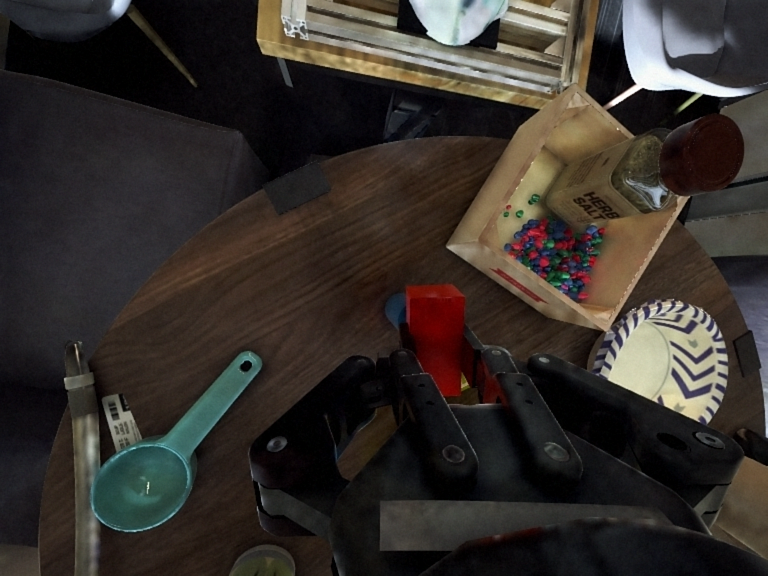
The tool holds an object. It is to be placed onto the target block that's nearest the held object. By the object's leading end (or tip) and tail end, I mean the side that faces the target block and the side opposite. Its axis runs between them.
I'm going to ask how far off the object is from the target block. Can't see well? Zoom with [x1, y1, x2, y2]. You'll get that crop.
[360, 280, 500, 420]
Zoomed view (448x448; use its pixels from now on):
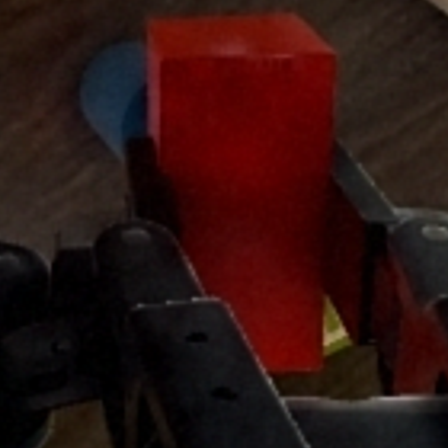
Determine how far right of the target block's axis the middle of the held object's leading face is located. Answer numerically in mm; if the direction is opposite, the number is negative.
3.5
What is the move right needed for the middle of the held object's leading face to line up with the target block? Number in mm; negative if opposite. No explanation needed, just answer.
-3.5
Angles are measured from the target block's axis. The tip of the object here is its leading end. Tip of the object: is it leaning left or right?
Right.
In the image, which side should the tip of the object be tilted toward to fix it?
Left
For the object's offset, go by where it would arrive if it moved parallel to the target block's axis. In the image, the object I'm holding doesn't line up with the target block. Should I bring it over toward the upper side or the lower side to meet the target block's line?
upper
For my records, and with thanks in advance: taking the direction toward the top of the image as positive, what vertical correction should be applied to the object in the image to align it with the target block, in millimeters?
+1.7 mm
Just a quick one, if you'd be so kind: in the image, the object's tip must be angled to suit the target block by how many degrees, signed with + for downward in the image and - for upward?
+9.1°
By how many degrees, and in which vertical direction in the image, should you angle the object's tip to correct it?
9.1° down
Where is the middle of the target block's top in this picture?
(185, 134)
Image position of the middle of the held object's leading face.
(219, 156)
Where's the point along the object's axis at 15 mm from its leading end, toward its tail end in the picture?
(233, 187)
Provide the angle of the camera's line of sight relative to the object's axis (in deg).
24.6°
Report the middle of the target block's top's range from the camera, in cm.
19.4 cm
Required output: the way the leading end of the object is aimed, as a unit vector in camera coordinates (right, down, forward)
[-0.01, -0.24, 0.97]
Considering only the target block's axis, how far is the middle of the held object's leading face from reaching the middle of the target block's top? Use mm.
13.8 mm
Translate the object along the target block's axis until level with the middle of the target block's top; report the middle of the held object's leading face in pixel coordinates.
(200, 141)
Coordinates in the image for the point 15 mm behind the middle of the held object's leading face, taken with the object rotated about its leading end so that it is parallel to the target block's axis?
(244, 175)
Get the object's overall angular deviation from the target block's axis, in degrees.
12.1°
